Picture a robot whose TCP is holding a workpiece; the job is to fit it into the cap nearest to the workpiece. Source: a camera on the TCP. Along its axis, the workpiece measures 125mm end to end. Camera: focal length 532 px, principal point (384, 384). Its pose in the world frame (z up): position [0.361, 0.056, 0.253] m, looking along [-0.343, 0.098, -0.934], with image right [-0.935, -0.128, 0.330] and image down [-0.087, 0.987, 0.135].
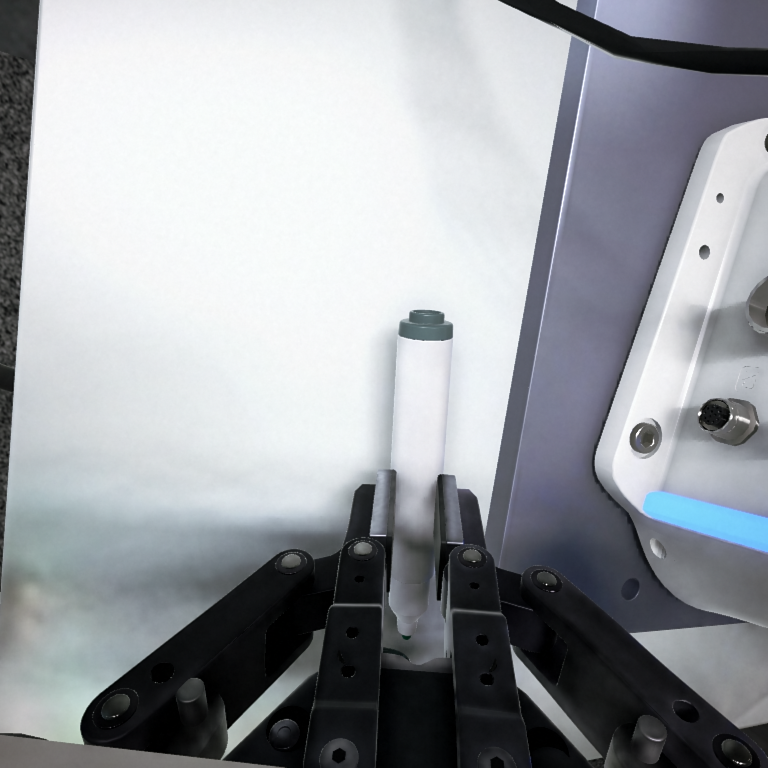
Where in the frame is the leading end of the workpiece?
(406, 638)

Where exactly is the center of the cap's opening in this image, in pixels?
(389, 660)

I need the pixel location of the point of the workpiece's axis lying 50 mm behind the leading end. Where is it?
(413, 521)

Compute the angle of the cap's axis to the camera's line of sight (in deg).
57.6 degrees

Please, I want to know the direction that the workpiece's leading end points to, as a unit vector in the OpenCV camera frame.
[-0.04, 0.96, 0.27]

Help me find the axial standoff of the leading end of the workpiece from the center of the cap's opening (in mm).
9.9 mm

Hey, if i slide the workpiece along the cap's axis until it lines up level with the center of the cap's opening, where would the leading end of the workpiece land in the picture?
(402, 662)

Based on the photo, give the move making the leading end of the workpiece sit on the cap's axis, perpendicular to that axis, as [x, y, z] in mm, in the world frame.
[4.9, 0.0, -2.1]

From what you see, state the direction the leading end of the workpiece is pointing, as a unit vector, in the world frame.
[-0.13, 0.98, -0.13]

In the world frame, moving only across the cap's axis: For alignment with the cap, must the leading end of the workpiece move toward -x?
no

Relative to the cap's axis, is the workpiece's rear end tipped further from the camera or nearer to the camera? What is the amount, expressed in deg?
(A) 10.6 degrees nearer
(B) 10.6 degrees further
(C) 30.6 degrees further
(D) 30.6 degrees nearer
A

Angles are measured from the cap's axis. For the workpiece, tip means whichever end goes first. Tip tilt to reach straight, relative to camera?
10.6° toward the camera.

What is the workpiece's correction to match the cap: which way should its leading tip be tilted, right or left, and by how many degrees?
Left, 3.6 degrees

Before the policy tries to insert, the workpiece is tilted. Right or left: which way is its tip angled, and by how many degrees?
Right, 3.6 degrees

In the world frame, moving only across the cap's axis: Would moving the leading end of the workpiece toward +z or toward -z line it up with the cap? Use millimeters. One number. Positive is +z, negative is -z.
-2.1

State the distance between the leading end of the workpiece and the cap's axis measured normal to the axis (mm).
5.3 mm
